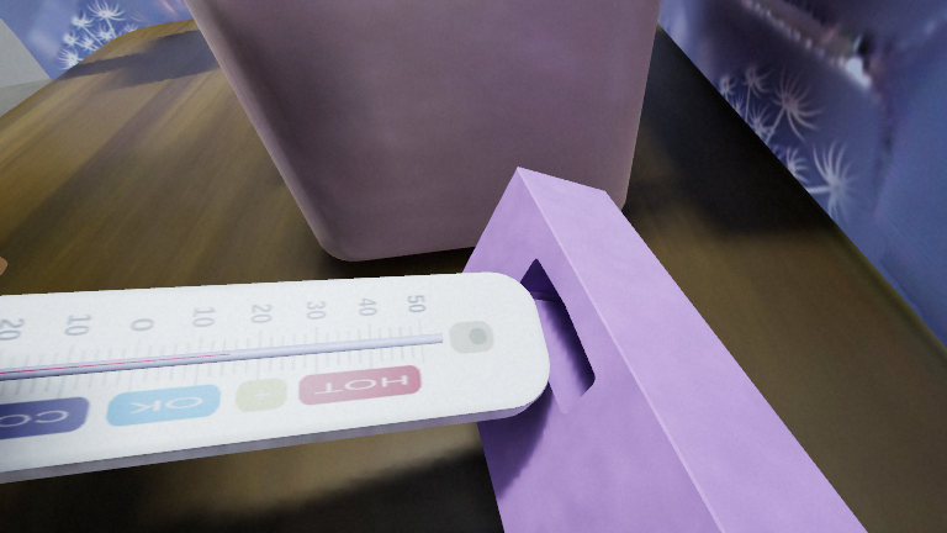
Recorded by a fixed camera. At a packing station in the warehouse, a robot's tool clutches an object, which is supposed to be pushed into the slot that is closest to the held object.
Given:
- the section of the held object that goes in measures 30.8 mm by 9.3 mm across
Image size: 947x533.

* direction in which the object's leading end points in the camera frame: [0.97, -0.04, 0.25]
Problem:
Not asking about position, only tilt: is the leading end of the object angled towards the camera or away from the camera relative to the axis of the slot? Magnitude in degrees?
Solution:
towards, 12.3 deg
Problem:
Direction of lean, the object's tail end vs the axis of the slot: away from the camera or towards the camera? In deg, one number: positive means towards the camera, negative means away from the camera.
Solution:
-12.3
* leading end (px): (538, 338)
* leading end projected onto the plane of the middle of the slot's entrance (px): (548, 339)
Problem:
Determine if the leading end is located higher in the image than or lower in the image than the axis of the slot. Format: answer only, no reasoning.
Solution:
lower
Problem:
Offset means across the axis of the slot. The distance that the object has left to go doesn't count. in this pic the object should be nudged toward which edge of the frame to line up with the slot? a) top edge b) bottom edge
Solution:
a
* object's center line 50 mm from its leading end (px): (298, 359)
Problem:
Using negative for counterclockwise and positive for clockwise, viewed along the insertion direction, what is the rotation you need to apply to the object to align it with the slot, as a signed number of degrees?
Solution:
-17.5°
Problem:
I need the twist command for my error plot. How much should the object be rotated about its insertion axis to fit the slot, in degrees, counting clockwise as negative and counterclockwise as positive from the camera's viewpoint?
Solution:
17.5°
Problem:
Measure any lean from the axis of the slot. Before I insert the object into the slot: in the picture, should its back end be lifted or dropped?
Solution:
Lifted
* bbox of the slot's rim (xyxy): [515, 259, 593, 411]
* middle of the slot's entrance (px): (549, 327)
